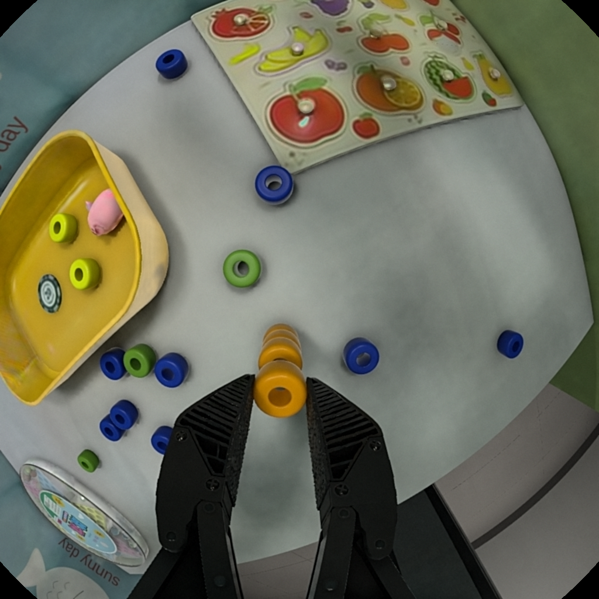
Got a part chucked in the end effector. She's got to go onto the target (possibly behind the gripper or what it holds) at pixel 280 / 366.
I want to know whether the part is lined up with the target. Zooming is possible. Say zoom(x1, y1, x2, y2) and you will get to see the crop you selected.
zoom(240, 320, 340, 420)
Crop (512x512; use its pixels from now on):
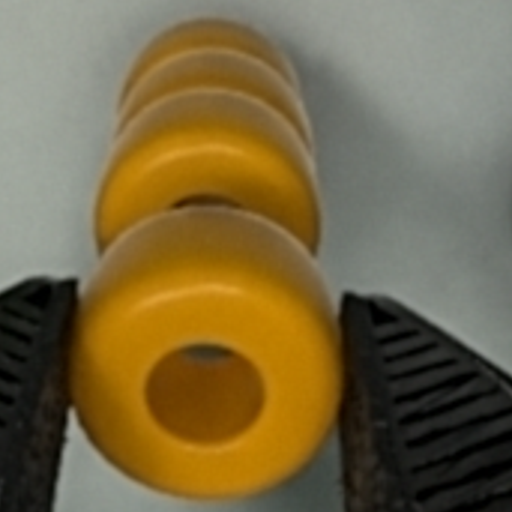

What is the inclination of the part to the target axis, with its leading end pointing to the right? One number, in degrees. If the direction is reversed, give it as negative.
-0.4

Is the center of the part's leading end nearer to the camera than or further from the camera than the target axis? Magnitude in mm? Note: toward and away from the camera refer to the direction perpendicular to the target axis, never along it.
2.5 mm further

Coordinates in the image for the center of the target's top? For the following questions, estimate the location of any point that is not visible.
[206, 240]

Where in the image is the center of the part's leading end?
[208, 312]

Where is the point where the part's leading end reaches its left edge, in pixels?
[87, 304]

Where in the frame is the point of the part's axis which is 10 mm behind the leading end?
[206, 354]

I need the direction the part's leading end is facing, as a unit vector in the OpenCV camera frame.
[-0.05, -0.16, 0.99]

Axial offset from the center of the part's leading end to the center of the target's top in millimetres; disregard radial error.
14.1 mm

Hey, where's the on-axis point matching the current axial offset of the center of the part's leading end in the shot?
[203, 291]

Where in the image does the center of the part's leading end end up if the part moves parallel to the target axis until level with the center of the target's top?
[211, 259]

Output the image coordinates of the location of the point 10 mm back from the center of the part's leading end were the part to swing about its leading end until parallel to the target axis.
[205, 355]
